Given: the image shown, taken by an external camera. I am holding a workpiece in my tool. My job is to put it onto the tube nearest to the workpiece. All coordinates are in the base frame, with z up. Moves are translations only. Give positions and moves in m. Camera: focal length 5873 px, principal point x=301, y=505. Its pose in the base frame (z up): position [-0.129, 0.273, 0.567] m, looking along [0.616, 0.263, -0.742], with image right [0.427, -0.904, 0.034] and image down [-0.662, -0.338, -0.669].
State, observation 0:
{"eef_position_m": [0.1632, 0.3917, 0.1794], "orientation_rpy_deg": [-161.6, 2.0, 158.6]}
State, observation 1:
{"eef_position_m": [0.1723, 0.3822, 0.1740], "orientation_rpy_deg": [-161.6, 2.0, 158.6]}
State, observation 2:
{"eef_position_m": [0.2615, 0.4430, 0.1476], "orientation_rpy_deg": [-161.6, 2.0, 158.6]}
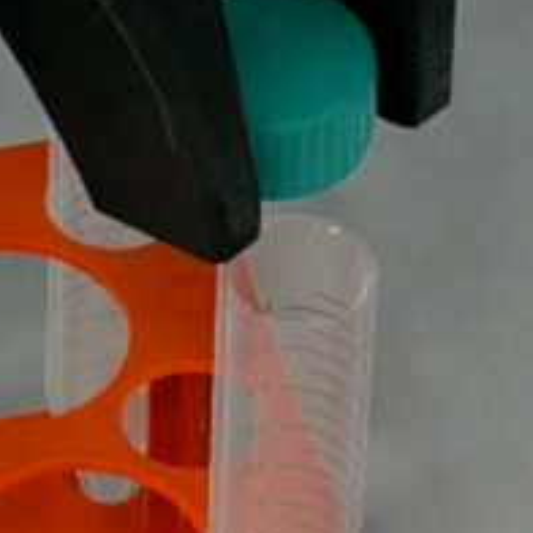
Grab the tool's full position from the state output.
[0.2615, 0.4430, 0.1476]

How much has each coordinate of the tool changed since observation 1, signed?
[0.0892, 0.0608, -0.0264]
